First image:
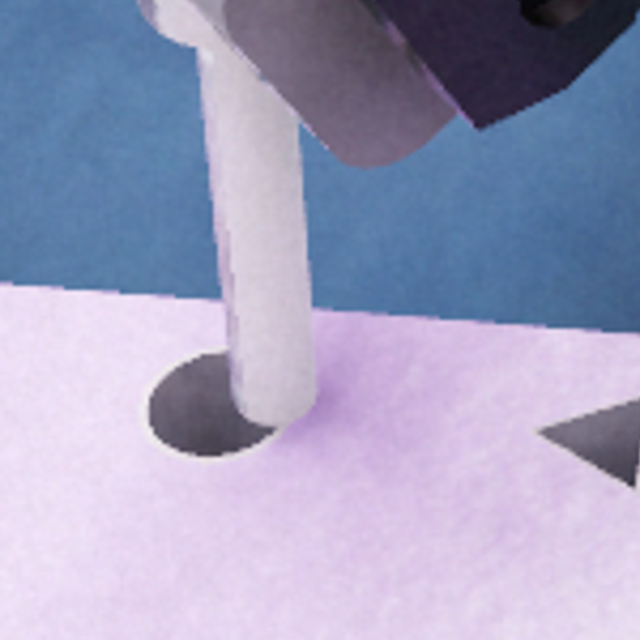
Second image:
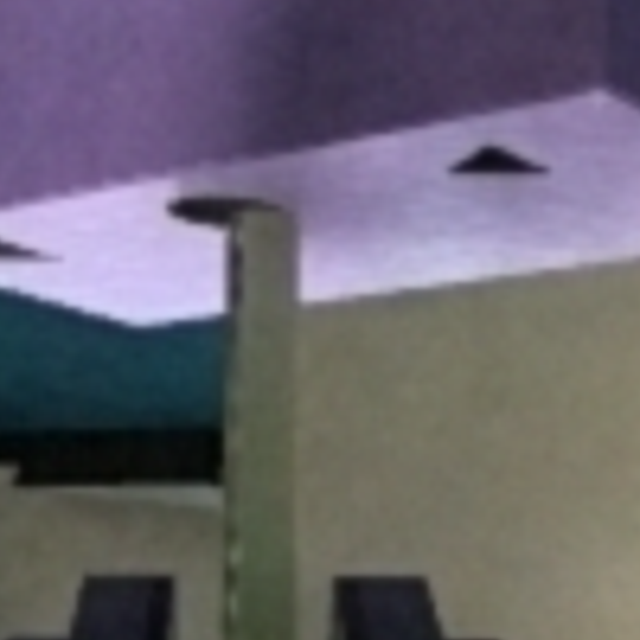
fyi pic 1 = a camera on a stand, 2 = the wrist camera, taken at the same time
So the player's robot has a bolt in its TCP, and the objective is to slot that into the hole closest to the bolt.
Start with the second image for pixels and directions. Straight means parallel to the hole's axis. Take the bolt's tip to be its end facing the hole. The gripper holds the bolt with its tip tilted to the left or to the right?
The tip is tilted to the left.
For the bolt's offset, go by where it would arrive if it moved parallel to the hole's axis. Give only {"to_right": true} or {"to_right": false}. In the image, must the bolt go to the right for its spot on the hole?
{"to_right": false}
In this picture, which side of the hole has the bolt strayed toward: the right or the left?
It has strayed toward the right.
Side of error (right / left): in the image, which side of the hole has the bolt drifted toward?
Right
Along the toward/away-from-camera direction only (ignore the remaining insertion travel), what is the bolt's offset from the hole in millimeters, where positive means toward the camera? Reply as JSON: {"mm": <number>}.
{"mm": 2.9}
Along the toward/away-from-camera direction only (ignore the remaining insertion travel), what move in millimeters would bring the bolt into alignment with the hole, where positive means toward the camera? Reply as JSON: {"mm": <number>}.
{"mm": -2.9}
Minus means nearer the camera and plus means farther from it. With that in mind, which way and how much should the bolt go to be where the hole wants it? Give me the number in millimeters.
+2.9 mm
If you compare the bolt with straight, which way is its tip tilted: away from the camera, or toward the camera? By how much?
Away from the camera, 2 degrees
